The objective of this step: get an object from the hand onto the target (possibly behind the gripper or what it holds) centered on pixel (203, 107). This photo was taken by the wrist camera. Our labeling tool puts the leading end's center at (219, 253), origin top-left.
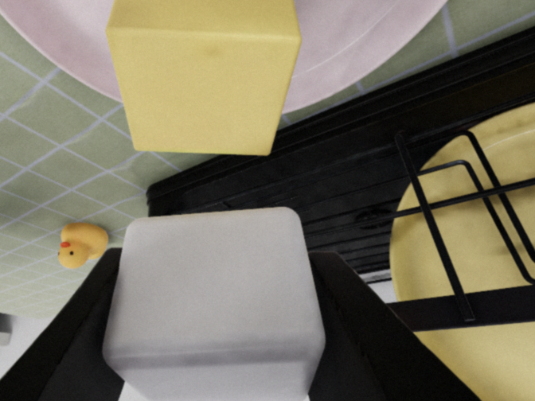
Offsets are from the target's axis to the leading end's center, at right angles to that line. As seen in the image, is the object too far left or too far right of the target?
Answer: Too far right
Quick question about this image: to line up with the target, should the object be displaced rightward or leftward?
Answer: It should be displaced leftward.
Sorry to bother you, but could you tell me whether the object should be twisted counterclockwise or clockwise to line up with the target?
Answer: Clockwise
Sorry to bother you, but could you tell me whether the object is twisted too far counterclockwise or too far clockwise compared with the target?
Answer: Counterclockwise
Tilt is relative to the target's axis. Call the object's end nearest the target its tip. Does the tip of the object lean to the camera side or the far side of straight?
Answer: It leans to the far side, by 11°.
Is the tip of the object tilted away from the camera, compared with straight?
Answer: Yes
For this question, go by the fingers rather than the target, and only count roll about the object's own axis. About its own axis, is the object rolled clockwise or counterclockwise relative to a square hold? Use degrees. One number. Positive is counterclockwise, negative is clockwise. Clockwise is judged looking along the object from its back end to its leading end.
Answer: 8
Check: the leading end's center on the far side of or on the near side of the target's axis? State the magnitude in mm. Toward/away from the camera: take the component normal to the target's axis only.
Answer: far side, 22 mm
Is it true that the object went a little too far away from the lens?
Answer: Yes
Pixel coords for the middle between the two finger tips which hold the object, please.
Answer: (218, 286)
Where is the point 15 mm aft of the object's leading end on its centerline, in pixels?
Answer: (220, 320)
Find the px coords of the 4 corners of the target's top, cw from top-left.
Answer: (101, 29), (304, 38), (270, 157), (134, 153)
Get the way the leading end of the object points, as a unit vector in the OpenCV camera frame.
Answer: [-0.02, -0.72, 0.69]
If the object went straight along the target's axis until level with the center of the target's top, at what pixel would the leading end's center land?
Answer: (219, 167)
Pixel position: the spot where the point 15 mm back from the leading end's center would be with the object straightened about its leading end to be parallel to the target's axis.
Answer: (219, 324)
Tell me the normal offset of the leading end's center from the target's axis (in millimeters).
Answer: 22 mm
